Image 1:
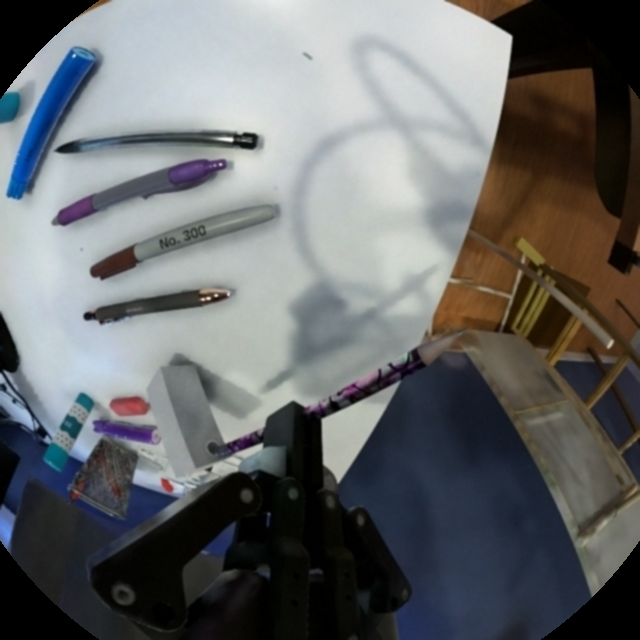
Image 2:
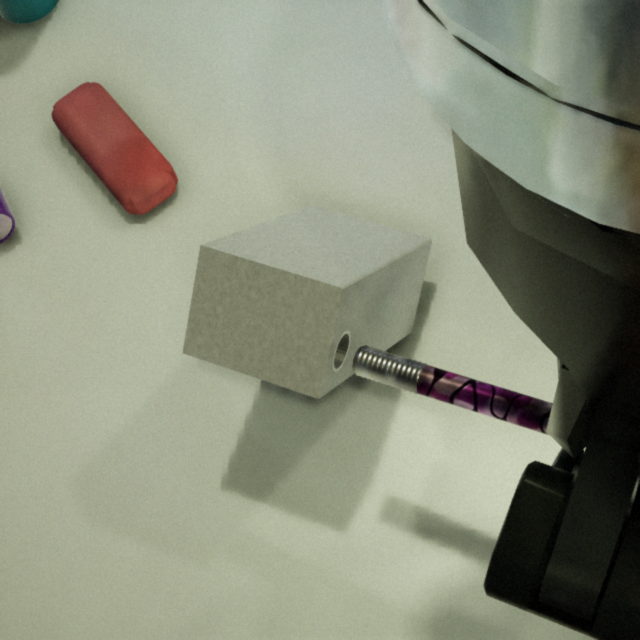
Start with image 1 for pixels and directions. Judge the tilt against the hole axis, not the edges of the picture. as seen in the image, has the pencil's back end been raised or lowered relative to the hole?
it's been lowered.
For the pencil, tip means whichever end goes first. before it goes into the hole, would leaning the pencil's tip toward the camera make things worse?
no
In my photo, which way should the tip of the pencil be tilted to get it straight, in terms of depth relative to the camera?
Toward the camera
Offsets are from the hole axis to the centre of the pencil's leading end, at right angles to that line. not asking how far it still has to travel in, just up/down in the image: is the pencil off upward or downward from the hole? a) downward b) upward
a
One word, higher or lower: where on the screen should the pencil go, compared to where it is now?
higher
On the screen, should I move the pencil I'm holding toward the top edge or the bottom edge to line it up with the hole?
top
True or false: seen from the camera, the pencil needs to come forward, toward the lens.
False
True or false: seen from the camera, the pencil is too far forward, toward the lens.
True
